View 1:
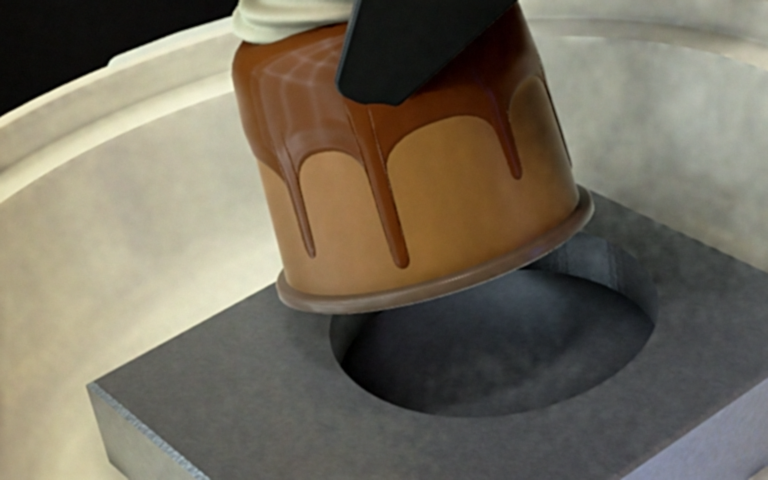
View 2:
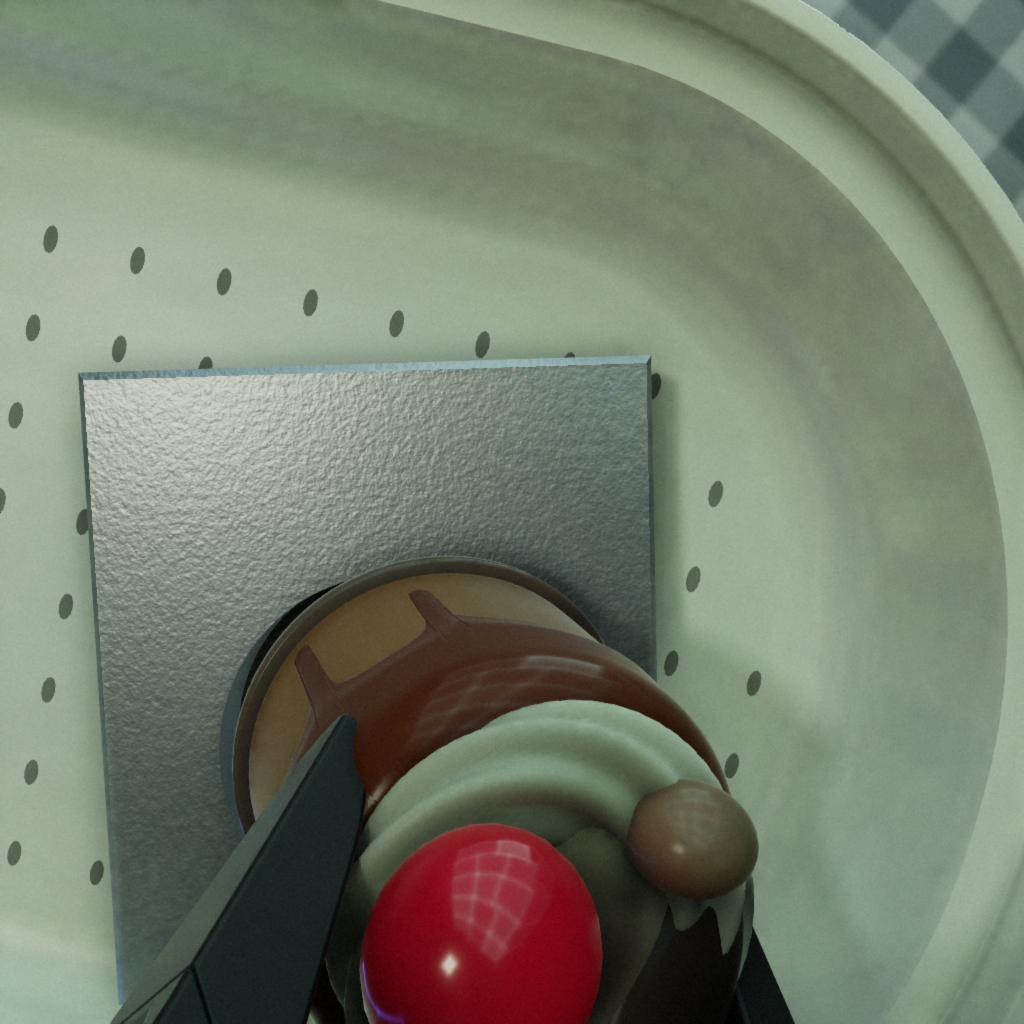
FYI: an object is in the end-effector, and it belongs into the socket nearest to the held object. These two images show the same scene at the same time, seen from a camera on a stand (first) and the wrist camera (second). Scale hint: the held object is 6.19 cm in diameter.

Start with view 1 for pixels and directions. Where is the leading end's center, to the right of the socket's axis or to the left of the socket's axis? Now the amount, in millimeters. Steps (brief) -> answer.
Leading end at (435, 252), socket at (492, 312)
Gap along the axis ≈ 14.1 mm
Pushed straight in, it lands at (445, 312)
Its miss has a component of 46.0 px to the left
Scale that way ≈ 5.15 px/mm
Offset = 46.0 / 5.15 = 8.9 mm
=> Left, 8.9 mm
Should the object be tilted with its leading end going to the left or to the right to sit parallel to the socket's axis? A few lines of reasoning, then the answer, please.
Leading end at (435, 252)
20 mm back along its center line: (406, 153)
If it were straight, that would be at (421, 162)
The difference has a component of 14.4 px to the left
At about 5.38 px/mm, that's 14.4 / 5.38 = 2.7 mm
Its rear end leans asin(2.7 / 20) = 8° that way, so its leading end points to the right
=> Left
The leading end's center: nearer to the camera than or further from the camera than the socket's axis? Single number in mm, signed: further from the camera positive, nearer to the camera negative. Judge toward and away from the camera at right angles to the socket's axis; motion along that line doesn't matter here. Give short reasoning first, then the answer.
View 1: leading end at (435, 252), socket at (492, 312)
View 2: leading end at (437, 747), socket at (404, 756)
Let g be the gap along the axis, d the offset away from view 1's camera, and s the offset to the right in view 1
s ≈ -8.9 mm
In view 1 it looks 12.8 mm out along the axis: 0.82 g + 0.58 d + 0.01 s = 12.8
In view 2 it looks 4.4 mm across the axis (right is positive): 0.97 d - 0.24 s = 4.4
Solving: g = 14.1 mm, d = 2.3 mm
=> 2.3
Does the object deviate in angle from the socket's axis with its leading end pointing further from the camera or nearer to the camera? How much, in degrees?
Nearer, 17°
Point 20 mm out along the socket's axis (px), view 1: (479, 225)
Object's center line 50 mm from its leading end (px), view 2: (545, 908)
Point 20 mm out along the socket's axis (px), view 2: (388, 799)
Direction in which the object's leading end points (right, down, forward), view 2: [-0.31, -0.13, 0.94]
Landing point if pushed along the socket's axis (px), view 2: (444, 721)
